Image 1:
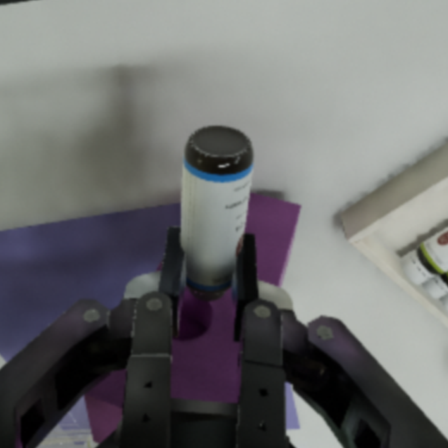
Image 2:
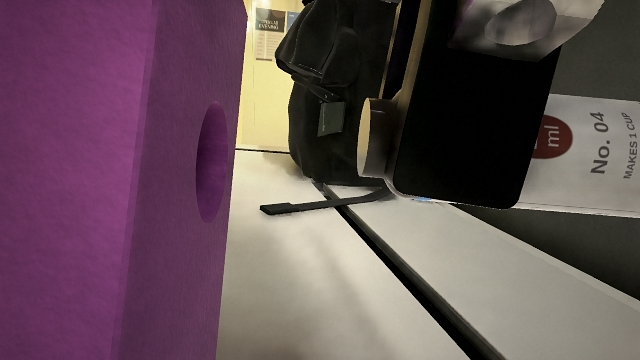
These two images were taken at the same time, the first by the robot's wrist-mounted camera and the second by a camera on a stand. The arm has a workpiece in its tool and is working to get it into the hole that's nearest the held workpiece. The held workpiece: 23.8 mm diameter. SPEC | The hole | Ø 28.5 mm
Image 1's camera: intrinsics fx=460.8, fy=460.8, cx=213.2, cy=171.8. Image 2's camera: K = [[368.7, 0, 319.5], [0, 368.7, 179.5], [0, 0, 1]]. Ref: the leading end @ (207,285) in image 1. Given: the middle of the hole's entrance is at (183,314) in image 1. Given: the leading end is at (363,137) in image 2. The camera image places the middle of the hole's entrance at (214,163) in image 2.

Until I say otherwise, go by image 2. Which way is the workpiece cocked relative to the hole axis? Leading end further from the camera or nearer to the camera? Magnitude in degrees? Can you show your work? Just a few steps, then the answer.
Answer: If it were straight, the workpiece would be seen about 98° from end-on
It's seen about 98° from end-on
Its back end leans 98 - 98 = 0°
Answer: 0°
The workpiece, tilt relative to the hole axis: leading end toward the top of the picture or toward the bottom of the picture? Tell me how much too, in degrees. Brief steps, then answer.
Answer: Leading end at (363,137)
50 mm back along its center line: (599,157)
If it were straight, that would be at (598,156)
The difference has a component of 0.9 px toward the bottom of the picture
At about 4.79 px/mm, that's 0.9 / 4.79 = 0.2 mm
Its back end leans asin(0.2 / 50) = 0° that way
Answer: 0°
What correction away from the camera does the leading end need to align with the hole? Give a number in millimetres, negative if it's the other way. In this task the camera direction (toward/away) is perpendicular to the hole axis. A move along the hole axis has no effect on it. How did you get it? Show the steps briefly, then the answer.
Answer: Image 2: leading end at (363,137), hole at (214,163)
Image 1: leading end at (207,285), hole at (183,314)
Let g be the gap along the axis, d the offset away from image 2's camera, and s the offset downward in image 2
s ≈ -8.2 mm
In image 2 it looks 28.9 mm out along the axis: 0.97 g + 0.24 d + 0.01 s = 28.9
In image 1 it looks 9.7 mm across the axis (right is positive): -0.98 d + 0.2 s = 9.7
Solving: g = 32.7 mm, d = -11.6 mm
Answer: 11.6
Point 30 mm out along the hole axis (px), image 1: (184,271)
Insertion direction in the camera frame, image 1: [-0.05, 0.81, 0.59]
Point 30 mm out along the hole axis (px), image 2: (341,173)
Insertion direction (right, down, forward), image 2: [-1.00, -0.08, -0.04]
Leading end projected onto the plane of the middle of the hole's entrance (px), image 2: (202,124)
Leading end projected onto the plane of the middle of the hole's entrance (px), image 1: (204,333)
